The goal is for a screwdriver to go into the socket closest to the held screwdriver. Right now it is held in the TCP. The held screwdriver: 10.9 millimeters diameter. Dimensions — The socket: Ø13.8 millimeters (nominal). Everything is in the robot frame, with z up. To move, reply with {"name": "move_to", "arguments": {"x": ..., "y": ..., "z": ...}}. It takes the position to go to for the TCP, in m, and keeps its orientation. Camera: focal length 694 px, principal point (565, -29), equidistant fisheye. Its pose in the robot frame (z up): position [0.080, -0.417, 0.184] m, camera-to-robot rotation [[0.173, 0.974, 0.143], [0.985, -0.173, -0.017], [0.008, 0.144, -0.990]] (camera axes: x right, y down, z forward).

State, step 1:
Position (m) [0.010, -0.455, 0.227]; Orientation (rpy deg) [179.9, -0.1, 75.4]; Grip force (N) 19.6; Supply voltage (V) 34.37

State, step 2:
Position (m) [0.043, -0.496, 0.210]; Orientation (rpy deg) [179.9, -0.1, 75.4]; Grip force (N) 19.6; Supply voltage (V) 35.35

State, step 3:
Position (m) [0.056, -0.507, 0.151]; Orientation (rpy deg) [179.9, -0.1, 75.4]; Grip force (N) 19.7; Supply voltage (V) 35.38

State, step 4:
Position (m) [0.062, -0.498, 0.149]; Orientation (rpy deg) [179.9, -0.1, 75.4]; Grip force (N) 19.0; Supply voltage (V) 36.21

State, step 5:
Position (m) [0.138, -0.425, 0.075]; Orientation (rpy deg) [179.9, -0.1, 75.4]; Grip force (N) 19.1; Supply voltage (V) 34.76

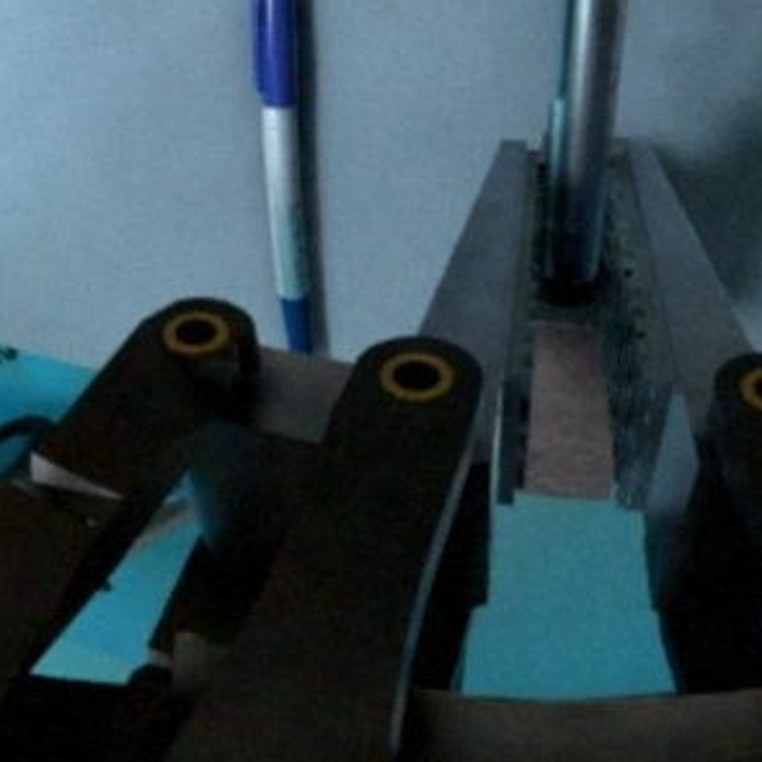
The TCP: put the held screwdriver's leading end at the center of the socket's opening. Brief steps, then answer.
Now at [0.138, -0.425, 0.075]
Move by [0.002, -0.001, 0.002]
x: 0.138 + 0.002 = 0.140
y: -0.425 - 0.001 = -0.426
z: 0.075 + 0.002 = 0.077
So: {"name": "move_to", "arguments": {"x": 0.140, "y": -0.426, "z": 0.077}}

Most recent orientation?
[179.9, -0.1, 75.4]
